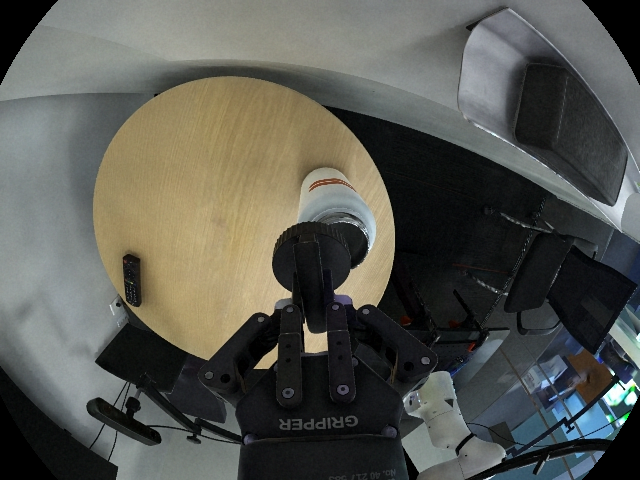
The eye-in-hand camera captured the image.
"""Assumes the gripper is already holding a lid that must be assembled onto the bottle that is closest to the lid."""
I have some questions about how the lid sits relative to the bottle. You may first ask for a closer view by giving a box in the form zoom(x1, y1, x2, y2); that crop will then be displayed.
zoom(220, 150, 430, 360)
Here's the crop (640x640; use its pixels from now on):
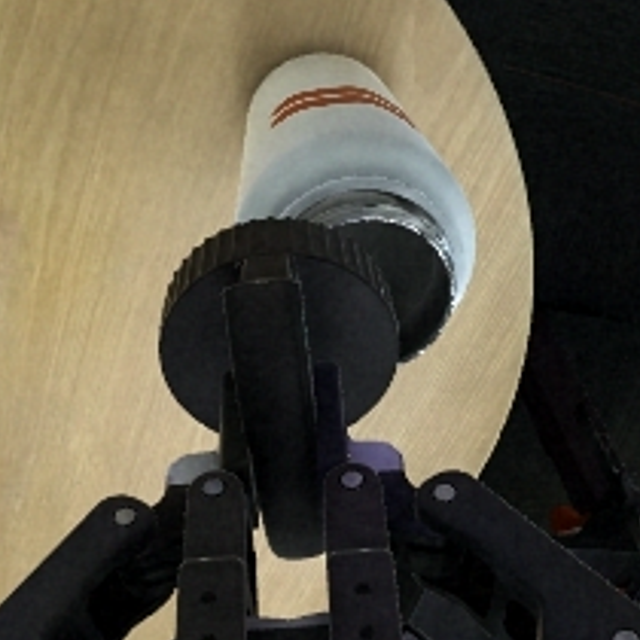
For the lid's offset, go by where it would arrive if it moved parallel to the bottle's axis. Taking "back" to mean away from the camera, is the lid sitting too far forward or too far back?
too far forward
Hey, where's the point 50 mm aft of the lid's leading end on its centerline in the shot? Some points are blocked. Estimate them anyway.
(283, 432)
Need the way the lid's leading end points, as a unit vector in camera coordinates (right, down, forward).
[-0.06, -0.52, 0.86]
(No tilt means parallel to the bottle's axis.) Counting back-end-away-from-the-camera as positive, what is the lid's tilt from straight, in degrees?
6 degrees
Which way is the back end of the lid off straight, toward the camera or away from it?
Away from the camera, by 6°.
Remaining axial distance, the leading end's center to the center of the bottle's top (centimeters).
1.50 cm
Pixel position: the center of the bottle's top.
(368, 299)
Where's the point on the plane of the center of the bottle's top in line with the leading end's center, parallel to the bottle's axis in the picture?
(277, 295)
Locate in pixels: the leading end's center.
(277, 318)
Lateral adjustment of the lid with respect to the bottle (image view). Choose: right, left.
Right
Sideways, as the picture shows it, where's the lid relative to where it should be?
Too far left
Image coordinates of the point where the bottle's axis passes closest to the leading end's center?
(374, 321)
